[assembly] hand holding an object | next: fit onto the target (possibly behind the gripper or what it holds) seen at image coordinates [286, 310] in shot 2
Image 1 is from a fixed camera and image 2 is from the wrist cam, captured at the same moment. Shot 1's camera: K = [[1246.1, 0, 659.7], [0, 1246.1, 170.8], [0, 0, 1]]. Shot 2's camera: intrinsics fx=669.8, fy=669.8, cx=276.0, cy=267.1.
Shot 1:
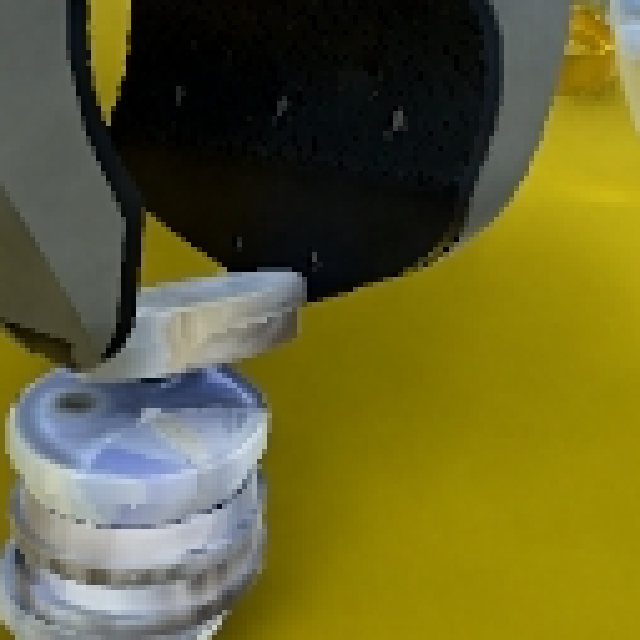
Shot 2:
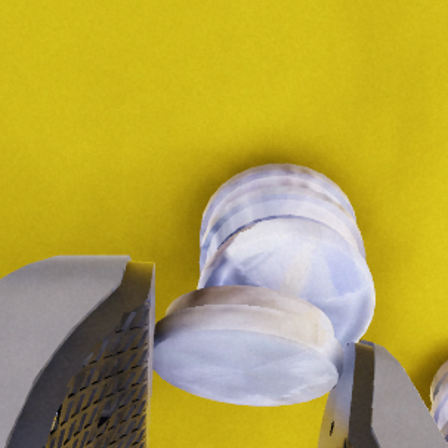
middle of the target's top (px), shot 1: (144, 407)
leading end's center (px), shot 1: (190, 352)
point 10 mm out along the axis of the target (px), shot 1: (150, 324)
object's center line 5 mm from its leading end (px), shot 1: (182, 307)
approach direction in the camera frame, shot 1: [-0.20, 0.92, 0.33]
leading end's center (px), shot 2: (249, 327)
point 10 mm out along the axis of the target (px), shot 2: (288, 357)
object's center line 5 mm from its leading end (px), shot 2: (245, 361)
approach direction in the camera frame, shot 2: [-0.02, -0.57, 0.82]
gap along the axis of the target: 4.9 mm
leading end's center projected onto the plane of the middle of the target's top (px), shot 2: (249, 305)
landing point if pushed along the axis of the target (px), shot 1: (187, 391)
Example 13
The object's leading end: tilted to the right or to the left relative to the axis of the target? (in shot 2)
right
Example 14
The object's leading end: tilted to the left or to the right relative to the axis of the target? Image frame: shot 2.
right
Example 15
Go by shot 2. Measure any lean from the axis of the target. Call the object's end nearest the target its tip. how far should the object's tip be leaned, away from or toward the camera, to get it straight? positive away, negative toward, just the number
+23°
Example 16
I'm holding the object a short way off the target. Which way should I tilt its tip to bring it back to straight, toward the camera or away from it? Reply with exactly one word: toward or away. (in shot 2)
away
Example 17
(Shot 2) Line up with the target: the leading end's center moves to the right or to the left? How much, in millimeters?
right, 5.2 mm
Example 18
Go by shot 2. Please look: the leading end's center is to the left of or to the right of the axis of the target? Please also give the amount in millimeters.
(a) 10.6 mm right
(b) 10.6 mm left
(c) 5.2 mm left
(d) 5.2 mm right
c
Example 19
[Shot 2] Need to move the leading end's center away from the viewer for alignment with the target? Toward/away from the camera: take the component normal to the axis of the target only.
yes
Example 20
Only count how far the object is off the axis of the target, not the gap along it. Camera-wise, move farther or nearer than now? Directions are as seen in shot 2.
Farther
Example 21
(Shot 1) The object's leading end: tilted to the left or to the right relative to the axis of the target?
right
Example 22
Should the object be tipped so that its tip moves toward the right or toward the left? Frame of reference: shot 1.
Its tip should move toward the left.
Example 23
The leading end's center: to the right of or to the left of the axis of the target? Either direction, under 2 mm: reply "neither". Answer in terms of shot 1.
right
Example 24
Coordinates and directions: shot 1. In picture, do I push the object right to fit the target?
No
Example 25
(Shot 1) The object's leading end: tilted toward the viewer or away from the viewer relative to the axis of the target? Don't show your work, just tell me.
toward
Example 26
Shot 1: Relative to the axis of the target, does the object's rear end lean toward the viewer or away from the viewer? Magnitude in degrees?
away, 21°
